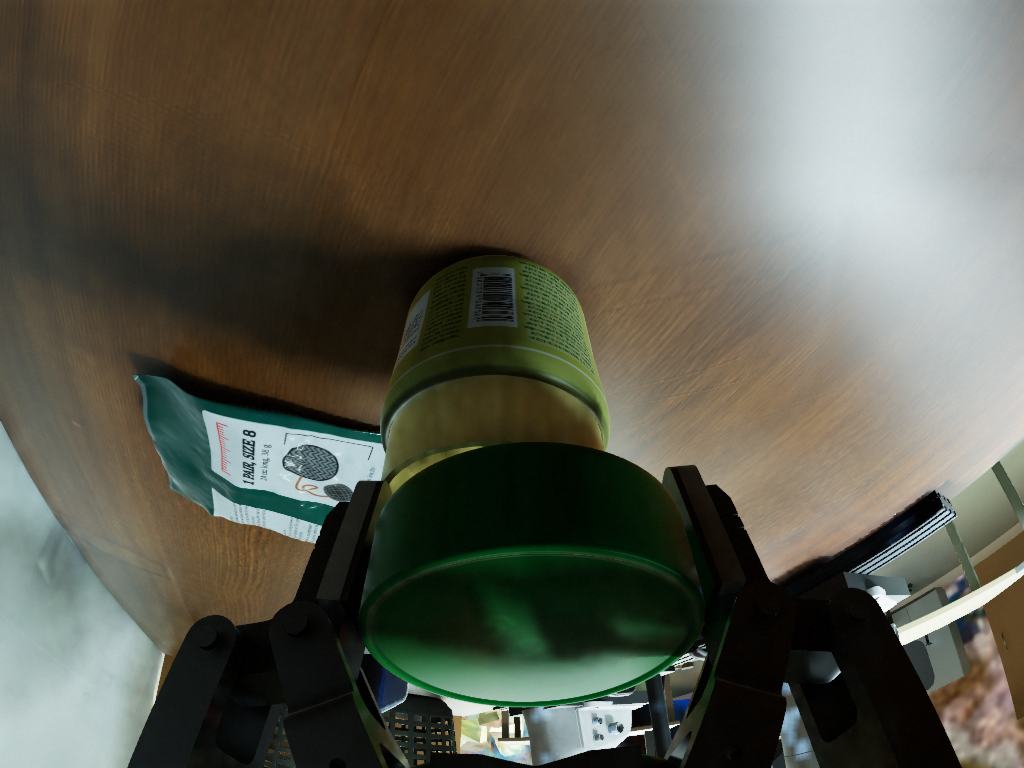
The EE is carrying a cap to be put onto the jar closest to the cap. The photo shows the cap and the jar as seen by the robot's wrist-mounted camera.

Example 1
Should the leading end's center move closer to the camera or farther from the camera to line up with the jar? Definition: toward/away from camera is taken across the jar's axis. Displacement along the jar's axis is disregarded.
Farther
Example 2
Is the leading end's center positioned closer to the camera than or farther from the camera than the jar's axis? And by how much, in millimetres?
Closer, 11.7 mm
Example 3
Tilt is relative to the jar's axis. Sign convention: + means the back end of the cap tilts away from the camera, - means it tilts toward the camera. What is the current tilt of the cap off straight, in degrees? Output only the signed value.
-13
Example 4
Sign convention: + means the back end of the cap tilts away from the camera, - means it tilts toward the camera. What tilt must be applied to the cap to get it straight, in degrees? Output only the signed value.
+13
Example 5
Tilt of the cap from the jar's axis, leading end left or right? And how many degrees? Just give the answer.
Right, 1 deg
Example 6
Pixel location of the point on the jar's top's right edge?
[611, 508]
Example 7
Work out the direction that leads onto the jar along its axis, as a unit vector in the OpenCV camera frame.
[-0.02, -0.70, 0.71]
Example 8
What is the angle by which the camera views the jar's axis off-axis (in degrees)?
60 deg
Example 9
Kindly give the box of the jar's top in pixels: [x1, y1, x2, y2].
[377, 440, 610, 561]
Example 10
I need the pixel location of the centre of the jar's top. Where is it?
[494, 513]
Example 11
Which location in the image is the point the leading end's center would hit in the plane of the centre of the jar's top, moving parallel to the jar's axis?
[526, 488]
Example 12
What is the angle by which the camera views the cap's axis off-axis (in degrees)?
53 deg
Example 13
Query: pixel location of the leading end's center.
[529, 561]
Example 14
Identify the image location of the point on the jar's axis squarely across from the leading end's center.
[495, 581]
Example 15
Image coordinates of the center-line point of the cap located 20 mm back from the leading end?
[532, 640]
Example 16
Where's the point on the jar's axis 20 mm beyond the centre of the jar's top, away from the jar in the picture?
[495, 583]
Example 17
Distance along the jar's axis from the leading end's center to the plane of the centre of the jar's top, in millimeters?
19.5 mm
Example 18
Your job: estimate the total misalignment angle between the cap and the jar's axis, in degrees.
13 deg
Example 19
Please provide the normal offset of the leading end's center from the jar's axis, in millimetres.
14.3 mm
